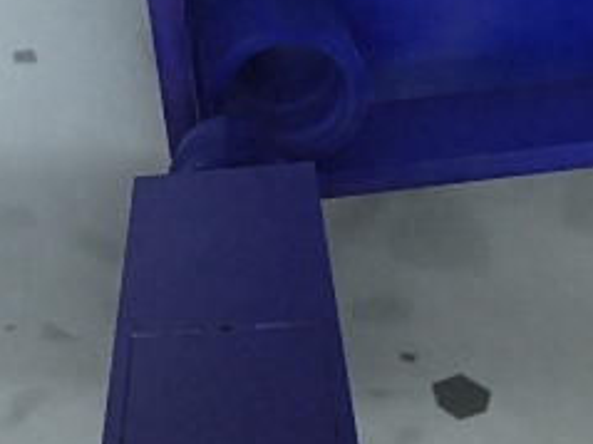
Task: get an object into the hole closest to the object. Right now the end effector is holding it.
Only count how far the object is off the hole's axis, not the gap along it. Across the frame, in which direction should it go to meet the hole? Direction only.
right
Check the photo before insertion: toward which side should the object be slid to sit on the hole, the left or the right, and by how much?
The right, 13.0 mm
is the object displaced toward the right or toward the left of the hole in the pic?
toward the left
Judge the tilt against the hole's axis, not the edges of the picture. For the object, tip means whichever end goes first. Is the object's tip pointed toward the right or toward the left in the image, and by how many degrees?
Toward the right, 3.5°
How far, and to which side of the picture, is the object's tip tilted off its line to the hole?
3.5° to the right
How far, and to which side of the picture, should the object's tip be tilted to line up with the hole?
3.5° to the left
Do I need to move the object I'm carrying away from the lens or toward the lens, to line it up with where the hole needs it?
I need to move it toward the lens.
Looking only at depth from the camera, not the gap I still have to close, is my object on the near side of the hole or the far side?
It's on the far side.
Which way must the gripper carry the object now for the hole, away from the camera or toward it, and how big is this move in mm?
Toward the camera, 4.2 mm.
